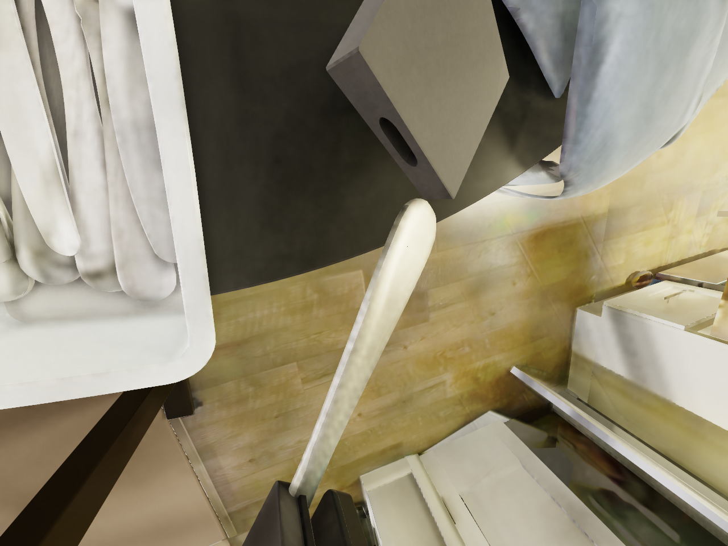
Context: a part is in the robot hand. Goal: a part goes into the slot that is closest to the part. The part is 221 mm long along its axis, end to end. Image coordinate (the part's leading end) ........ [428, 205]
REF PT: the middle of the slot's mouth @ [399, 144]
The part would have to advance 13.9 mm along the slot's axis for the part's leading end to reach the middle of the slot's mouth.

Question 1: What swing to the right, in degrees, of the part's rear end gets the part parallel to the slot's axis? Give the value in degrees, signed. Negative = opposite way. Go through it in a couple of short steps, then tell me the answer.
Leading end at [428, 205]
50 mm back along its center line: [364, 348]
If it were straight, that would be at [362, 345]
The difference has a component of 0.9 px to the right
At about 3.38 px/mm, that's 0.9 / 3.38 = 0.3 mm
Its rear end leans asin(0.3 / 50) = 0° that way
Answer: 0
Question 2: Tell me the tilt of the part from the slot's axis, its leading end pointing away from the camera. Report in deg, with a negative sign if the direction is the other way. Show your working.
Leading end at [428, 205]
50 mm back along its center line: [364, 348]
If it were straight, that would be at [362, 345]
The difference has a component of 3.2 px nearer to the camera
At about 0.62 px/mm, that's 3.2 / 0.62 = 5.2 mm
Its rear end leans asin(5.2 / 50) = 6° that way, so its leading end points further from the camera
Answer: 6
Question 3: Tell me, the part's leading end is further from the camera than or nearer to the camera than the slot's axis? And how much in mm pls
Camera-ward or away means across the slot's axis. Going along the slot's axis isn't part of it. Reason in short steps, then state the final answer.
Leading end at [428, 205], slot at [399, 144]
Gap along the axis ≈ 13.9 mm
Pushed straight in, it lands at [444, 169]
Its miss has a component of 3.5 px further from the camera
Scale that way ≈ 1.88 px/mm
Offset = 3.5 / 1.88 = 1.9 mm
Answer: 1.9 mm further
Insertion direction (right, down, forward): [0.43, -0.89, 0.12]
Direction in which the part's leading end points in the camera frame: [0.42, -0.88, 0.22]
